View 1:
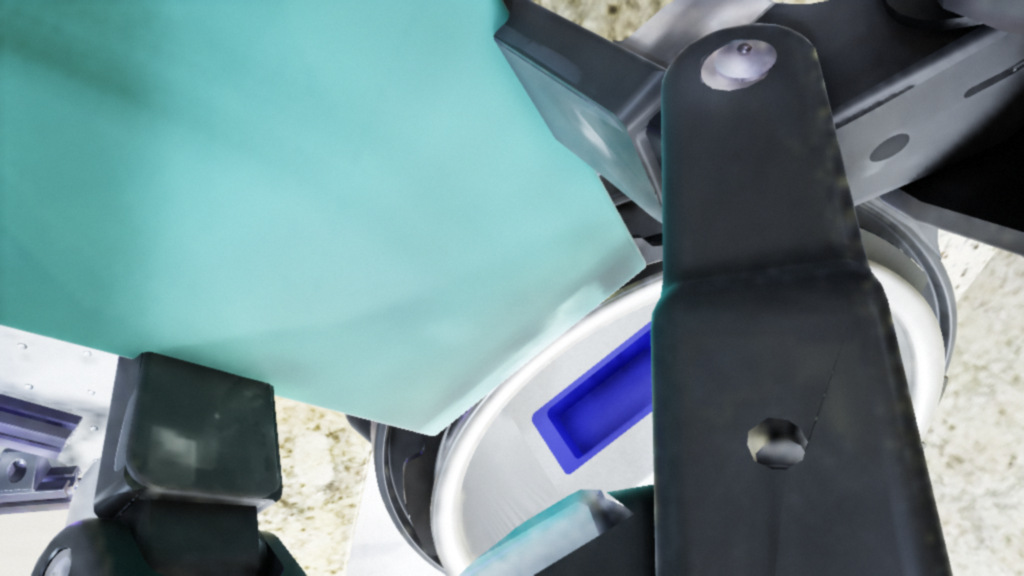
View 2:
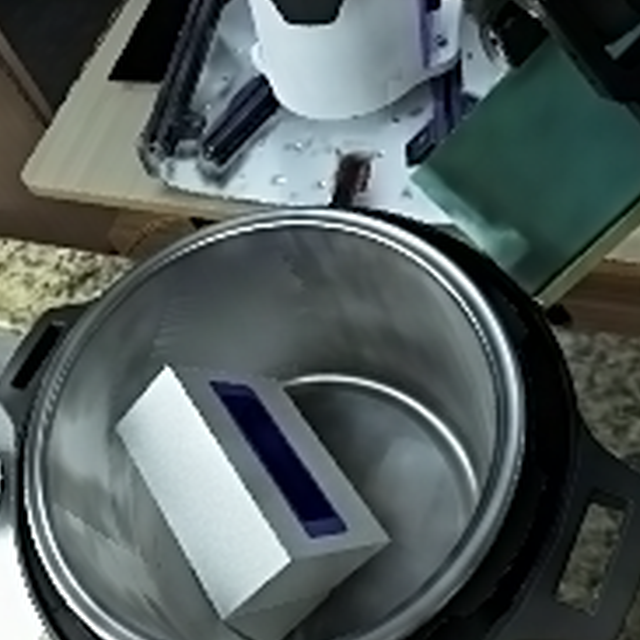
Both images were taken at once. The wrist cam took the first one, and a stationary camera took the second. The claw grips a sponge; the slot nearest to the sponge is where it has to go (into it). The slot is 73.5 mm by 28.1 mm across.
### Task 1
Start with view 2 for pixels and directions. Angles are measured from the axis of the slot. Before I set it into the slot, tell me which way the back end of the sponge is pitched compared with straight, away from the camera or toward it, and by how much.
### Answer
Away from the camera by 4°
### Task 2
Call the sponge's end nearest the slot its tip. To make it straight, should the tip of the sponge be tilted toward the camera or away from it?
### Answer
The tip should be tilted 4° away from the camera.
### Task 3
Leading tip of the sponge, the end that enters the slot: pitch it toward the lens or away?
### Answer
Away
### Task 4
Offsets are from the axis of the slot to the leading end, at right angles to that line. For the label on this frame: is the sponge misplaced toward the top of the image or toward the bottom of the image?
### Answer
Top
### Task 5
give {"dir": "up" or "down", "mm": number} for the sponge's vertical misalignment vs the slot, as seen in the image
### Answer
{"dir": "up", "mm": 4.7}
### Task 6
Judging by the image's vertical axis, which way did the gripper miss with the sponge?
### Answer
Up
